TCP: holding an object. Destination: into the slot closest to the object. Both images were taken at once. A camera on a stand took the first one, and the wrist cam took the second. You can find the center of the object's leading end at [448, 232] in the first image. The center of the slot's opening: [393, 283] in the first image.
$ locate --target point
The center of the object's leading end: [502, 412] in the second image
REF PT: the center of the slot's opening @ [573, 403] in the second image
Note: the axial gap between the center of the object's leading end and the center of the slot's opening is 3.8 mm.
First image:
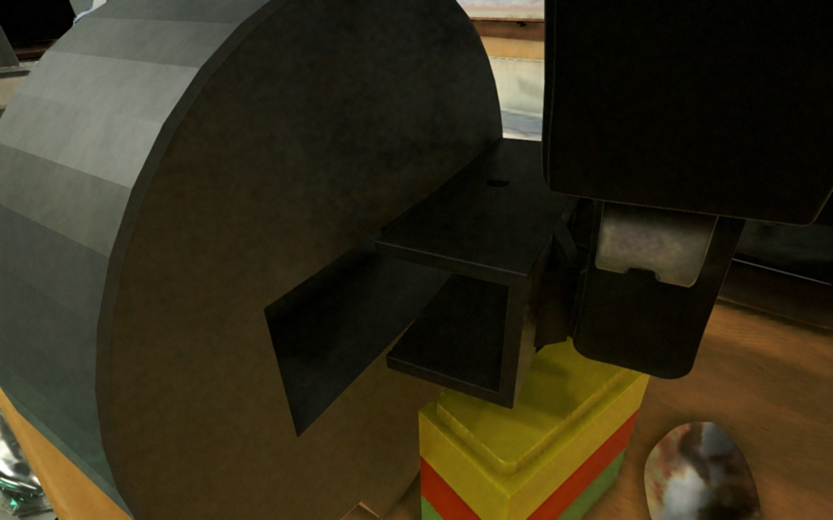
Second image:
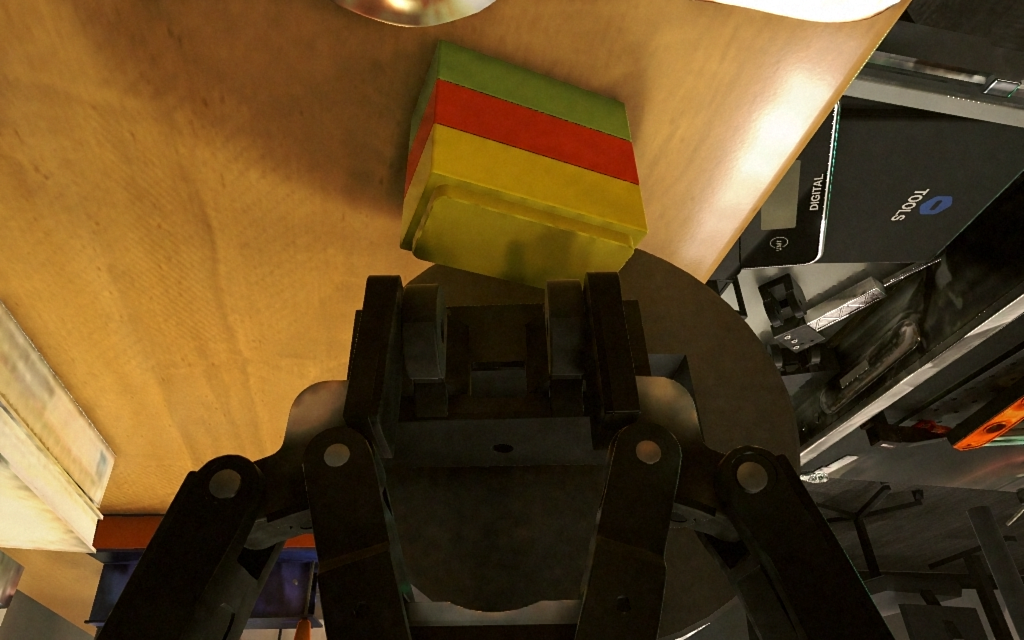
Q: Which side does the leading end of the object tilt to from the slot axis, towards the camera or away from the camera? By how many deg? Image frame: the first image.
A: 5° towards
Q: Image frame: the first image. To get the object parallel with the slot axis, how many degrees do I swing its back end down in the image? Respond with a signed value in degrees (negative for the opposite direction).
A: +3
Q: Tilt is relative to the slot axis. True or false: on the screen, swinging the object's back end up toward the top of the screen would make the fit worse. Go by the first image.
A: True
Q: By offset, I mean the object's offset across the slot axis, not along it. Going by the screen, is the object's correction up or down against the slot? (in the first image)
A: The correction is down on the screen.
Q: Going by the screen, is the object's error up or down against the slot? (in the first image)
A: The error is up on the screen.
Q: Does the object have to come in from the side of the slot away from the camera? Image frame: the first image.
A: Yes
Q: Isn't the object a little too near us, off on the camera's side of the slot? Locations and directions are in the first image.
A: No
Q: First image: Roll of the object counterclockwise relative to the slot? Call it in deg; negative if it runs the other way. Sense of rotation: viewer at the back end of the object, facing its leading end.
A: 0
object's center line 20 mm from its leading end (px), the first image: [519, 247]
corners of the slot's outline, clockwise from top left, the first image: [263, 309], [465, 168], [462, 269], [296, 439]
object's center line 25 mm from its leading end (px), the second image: [498, 369]
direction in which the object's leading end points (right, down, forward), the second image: [0.03, 0.57, 0.82]
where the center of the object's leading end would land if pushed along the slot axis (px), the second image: [501, 418]
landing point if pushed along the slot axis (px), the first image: [437, 229]
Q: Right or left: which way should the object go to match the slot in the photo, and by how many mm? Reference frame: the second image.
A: Right, 20 mm
